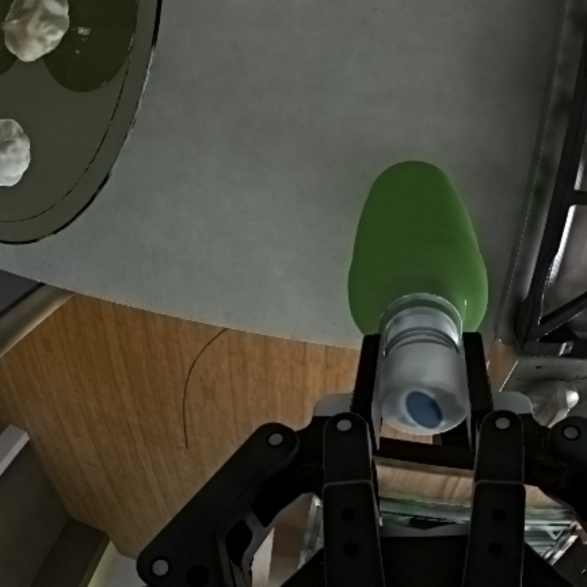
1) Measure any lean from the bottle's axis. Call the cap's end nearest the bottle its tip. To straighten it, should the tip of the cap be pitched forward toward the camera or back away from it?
The tip should be pitched back away from the camera.
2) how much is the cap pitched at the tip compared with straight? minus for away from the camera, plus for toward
+8°
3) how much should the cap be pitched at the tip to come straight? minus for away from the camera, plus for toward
-8°
